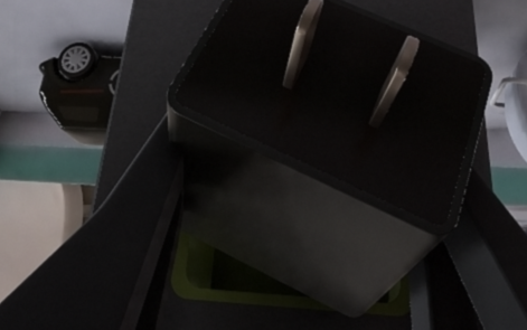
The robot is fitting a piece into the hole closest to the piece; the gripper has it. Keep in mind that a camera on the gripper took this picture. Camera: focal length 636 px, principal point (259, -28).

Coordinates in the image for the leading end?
(289, 205)
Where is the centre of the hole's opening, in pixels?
(293, 214)
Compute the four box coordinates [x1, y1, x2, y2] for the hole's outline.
[183, 136, 400, 304]
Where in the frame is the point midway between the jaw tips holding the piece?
(305, 132)
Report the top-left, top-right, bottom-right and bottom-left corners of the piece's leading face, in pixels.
(230, 106), (404, 187), (361, 324), (167, 224)
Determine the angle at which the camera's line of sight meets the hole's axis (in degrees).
11
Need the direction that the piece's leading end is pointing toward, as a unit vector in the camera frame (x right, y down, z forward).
[-0.09, 0.62, 0.78]
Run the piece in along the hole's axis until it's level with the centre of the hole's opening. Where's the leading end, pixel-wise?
(291, 212)
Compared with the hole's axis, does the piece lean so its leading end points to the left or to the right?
left
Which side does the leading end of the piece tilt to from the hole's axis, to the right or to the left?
left
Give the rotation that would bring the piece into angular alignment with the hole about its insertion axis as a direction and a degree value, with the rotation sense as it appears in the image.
anticlockwise 20 deg
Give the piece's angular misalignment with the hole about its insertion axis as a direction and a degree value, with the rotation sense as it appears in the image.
clockwise 20 deg
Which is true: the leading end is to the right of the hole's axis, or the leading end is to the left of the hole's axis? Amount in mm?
0.4 mm left
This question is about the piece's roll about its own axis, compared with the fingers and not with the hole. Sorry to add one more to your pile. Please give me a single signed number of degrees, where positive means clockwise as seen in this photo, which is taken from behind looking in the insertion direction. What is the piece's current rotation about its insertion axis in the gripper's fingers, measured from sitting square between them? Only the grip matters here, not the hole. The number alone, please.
19
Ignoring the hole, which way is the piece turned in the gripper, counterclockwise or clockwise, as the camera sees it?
It's turned clockwise in the gripper.
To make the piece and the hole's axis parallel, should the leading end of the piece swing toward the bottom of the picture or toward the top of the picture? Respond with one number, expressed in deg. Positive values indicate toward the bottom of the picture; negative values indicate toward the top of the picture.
-7
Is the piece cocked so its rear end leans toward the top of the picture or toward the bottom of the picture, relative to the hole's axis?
up
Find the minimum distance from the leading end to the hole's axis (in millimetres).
0.6
